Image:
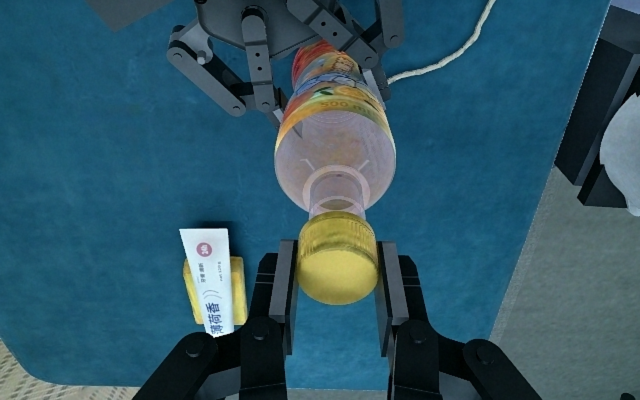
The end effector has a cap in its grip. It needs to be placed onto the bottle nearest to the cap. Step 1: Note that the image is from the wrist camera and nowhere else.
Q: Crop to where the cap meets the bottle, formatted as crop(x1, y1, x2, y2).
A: crop(260, 160, 430, 330)
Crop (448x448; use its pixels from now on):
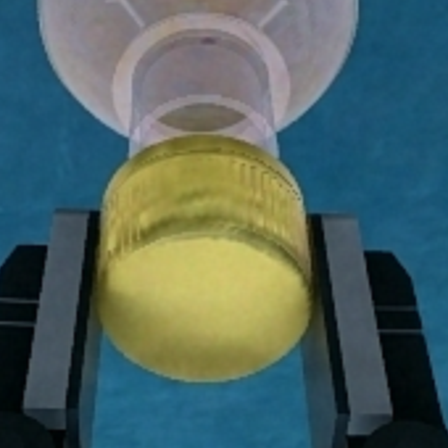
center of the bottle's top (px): (203, 157)
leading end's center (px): (202, 217)
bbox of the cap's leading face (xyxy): [101, 134, 303, 291]
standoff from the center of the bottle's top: 20.9 mm
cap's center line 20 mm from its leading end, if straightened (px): (204, 311)
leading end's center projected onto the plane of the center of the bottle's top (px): (201, 136)
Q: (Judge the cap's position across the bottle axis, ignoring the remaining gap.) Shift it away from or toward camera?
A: Away
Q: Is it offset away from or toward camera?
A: Toward
